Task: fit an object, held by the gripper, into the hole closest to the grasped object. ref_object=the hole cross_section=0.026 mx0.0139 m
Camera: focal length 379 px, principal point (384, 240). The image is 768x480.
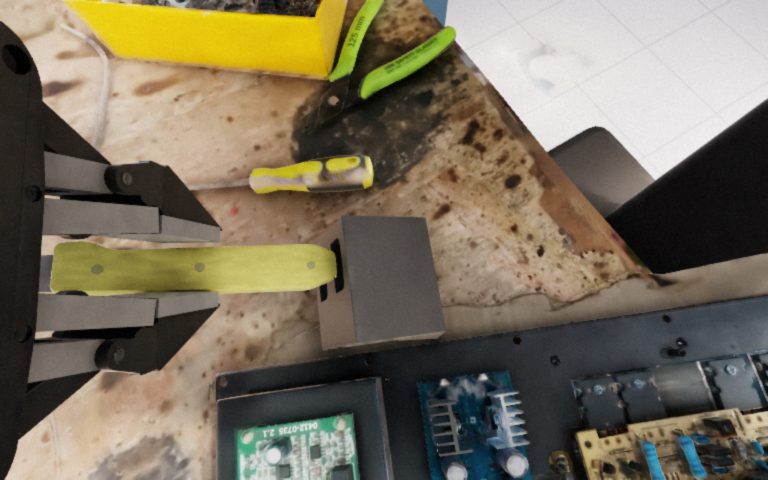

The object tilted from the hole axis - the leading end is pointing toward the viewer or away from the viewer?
Toward
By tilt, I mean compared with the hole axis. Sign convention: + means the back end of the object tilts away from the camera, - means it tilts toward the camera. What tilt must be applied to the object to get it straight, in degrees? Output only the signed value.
-2
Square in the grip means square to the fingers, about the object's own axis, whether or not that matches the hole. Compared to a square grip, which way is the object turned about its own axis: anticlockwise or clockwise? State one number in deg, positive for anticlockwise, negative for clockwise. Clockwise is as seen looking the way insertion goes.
13
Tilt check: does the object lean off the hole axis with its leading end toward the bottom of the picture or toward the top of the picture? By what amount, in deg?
1° down
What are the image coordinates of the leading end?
(334, 265)
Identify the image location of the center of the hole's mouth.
(337, 265)
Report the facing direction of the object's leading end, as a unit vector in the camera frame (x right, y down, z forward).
[0.91, 0.00, 0.42]
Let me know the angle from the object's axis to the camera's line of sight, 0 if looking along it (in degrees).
73
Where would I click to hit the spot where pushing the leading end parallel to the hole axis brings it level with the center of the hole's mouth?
(337, 265)
